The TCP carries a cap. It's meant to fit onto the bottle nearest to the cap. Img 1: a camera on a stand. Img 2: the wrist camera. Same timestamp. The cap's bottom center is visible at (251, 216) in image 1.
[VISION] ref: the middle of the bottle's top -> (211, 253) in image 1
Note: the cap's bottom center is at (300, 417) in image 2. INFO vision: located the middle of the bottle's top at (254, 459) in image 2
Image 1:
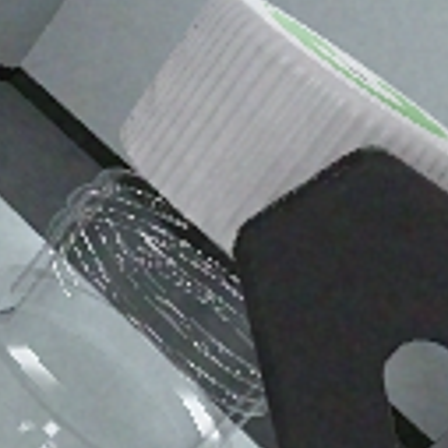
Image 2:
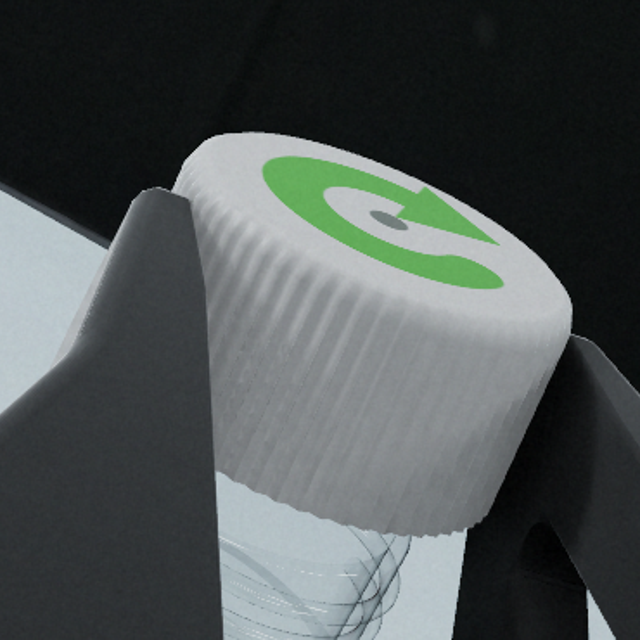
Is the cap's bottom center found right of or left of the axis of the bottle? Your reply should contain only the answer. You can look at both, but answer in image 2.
right

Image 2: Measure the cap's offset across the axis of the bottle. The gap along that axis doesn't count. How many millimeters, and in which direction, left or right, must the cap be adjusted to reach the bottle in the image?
2 mm, left

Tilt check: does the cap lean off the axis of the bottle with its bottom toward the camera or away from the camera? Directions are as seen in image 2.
toward

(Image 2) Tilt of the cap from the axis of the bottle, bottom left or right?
right
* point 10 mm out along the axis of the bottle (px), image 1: (276, 175)
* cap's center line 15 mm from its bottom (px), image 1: (345, 91)
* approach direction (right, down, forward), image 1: [-0.60, 0.74, 0.32]
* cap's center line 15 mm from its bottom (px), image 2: (378, 244)
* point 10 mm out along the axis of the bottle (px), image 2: (310, 352)
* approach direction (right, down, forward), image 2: [-0.44, 0.85, 0.28]
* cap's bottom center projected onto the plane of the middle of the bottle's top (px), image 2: (271, 472)
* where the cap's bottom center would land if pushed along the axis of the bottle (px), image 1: (219, 255)

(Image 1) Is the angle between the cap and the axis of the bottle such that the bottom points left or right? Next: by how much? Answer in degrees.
right, 3 deg

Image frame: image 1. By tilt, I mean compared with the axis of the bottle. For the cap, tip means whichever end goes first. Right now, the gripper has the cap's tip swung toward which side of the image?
Right
